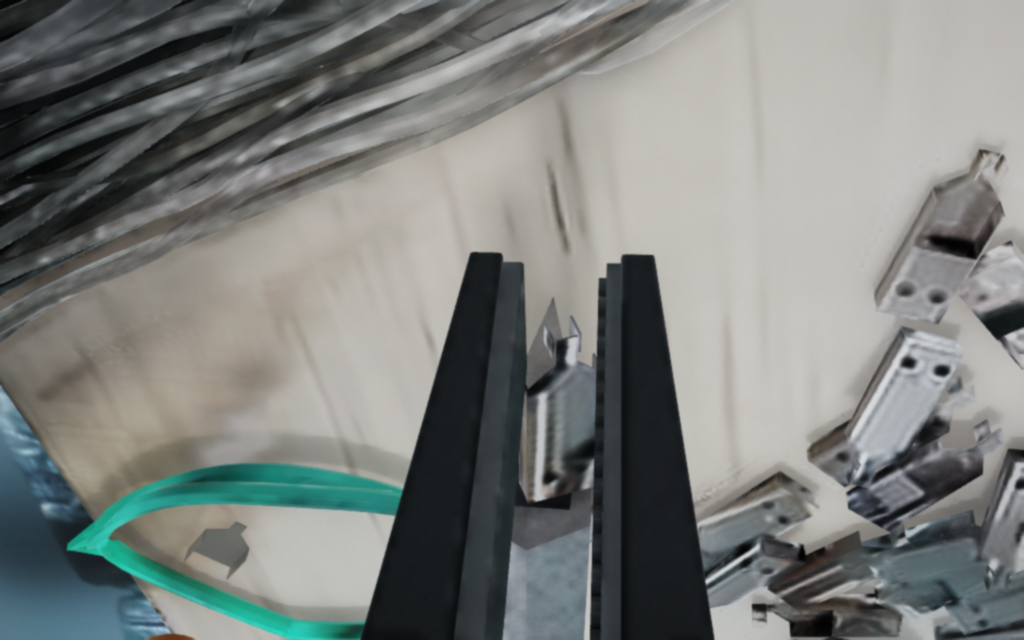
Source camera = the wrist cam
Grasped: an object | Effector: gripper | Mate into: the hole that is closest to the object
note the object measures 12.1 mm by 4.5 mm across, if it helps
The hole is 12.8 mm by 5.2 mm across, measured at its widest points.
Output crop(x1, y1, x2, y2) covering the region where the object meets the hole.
crop(410, 240, 710, 540)
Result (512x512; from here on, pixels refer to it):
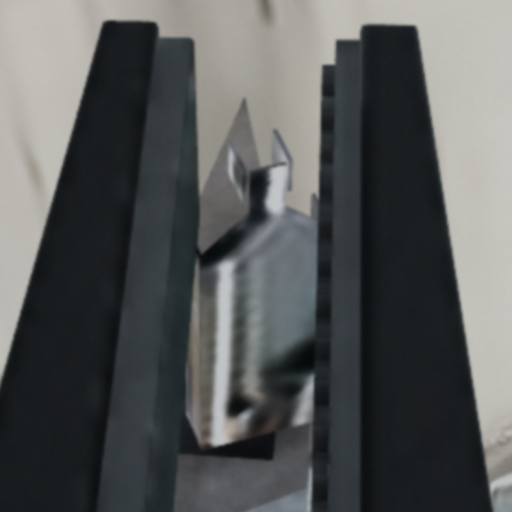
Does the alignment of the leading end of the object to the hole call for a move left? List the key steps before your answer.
Leading end at [254, 417], hole at [208, 434]
Gap along the axis ≈ 2.8 mm
Pushed straight in, it lands at [254, 435]
Its miss has a component of 45.3 px right
Scale that way ≈ 10.42 px/mm
Offset = 45.3 / 10.42 = 4.3 mm
Answer: yes
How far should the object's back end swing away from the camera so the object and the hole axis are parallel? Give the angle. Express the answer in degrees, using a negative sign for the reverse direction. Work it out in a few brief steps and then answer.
Leading end at [254, 417]
30 mm back along its center line: [258, 193]
If it were straight, that would be at [260, 194]
The difference has a component of 0.8 px away from the camera
At about 8.35 px/mm, that's 0.8 / 8.35 = 0.1 mm
Its back end leans asin(0.1 / 30) = 0° that way
Answer: 0
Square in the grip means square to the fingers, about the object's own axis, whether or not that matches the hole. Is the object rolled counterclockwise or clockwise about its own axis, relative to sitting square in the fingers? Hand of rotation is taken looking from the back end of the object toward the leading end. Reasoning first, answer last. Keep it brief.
Across its leading end, its midline runs from [193, 432] to [314, 401]
Square in the fingers, that would run from [191, 414] to [318, 420]
So it's rolled about 21° counterclockwise
Answer: counterclockwise
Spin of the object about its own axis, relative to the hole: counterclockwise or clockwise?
counterclockwise
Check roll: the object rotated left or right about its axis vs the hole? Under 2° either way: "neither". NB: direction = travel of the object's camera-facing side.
right
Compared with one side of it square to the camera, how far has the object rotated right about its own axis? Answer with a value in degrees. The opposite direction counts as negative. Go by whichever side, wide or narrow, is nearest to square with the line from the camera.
20
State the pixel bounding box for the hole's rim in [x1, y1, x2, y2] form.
[139, 408, 276, 460]
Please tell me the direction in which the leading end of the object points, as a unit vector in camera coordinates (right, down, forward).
[0.02, 0.73, 0.68]
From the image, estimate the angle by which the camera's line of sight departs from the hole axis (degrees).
38°
